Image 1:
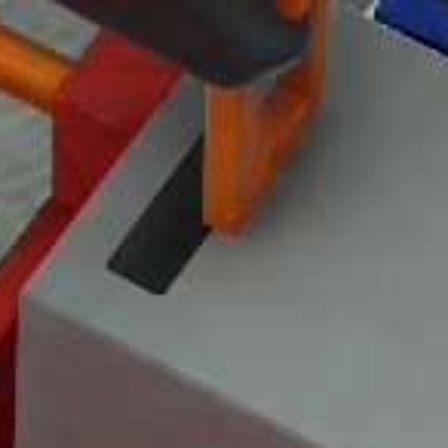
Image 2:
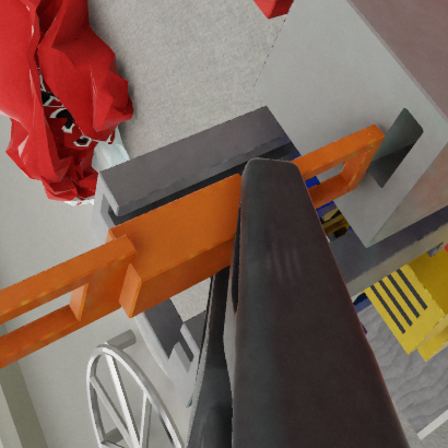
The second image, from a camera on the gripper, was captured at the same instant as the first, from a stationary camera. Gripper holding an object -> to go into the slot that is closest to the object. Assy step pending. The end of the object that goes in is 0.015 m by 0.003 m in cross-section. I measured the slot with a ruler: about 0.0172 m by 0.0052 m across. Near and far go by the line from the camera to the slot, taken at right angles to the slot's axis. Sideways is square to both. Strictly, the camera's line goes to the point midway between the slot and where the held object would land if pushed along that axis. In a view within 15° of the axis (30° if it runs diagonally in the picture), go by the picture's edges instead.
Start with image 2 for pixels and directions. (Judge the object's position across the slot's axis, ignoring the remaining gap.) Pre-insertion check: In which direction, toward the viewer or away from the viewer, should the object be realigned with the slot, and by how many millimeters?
Toward the viewer, 6.3 mm
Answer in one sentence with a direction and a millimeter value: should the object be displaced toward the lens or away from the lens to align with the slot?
It should be displaced 6.3 mm toward the lens.
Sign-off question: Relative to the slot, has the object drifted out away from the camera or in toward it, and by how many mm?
Out away from the camera, 6.3 mm
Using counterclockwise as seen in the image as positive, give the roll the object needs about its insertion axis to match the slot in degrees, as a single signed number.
-4
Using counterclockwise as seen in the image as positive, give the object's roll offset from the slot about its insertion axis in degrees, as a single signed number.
4
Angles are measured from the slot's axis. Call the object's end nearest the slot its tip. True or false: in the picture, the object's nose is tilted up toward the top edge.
True
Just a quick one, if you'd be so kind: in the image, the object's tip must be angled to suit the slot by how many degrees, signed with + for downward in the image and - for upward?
+2°
